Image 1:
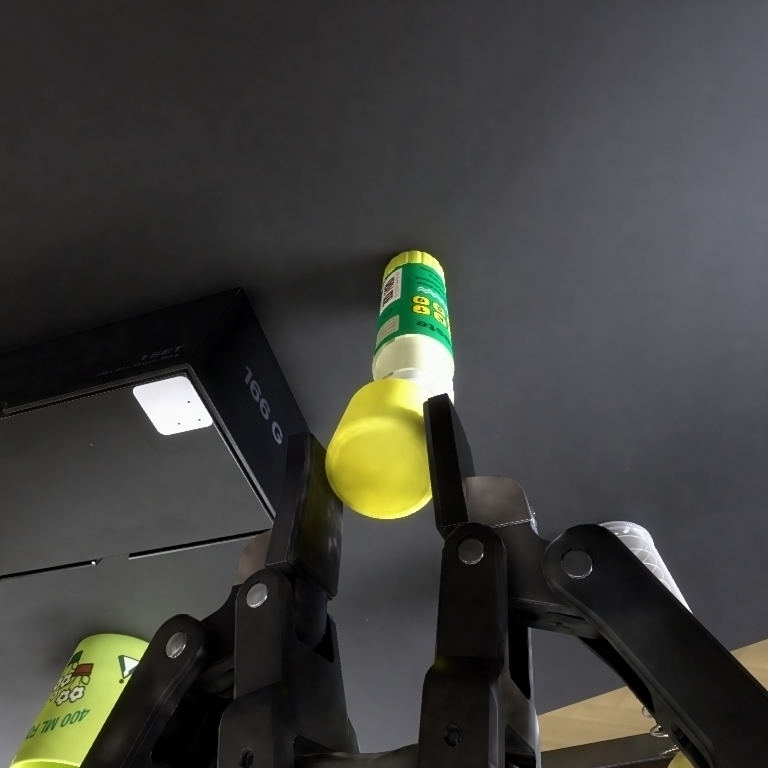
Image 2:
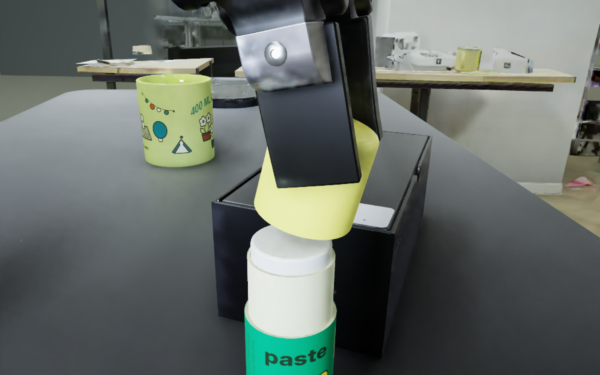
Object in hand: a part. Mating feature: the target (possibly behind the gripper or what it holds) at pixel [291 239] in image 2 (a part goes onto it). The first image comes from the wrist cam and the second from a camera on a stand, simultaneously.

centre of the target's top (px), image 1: [412, 411]
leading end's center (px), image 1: [394, 424]
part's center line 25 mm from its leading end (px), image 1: [383, 464]
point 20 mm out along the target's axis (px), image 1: [412, 452]
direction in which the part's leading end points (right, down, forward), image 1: [0.13, -0.35, 0.93]
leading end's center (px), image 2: [303, 212]
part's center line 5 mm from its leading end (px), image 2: [307, 197]
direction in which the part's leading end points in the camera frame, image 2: [-0.24, 0.88, 0.41]
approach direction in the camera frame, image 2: [-0.02, 0.93, 0.36]
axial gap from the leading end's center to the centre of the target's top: 0.70 cm
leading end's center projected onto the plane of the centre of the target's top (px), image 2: [302, 232]
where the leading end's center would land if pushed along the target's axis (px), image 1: [394, 411]

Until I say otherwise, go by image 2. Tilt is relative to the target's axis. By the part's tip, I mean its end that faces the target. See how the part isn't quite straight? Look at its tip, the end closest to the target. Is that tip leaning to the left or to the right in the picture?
Left

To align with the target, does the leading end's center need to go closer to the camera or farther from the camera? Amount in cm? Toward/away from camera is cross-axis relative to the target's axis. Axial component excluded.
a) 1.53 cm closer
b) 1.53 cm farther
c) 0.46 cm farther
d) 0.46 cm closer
d

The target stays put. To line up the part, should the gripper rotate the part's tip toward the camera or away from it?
Rotate the tip 4° toward the camera.

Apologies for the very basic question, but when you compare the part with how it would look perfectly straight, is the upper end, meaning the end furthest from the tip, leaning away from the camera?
No

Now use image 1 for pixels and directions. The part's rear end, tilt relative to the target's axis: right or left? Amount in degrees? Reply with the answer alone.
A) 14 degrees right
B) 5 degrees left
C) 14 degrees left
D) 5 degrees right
B

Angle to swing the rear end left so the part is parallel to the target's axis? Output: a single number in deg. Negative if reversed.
-5
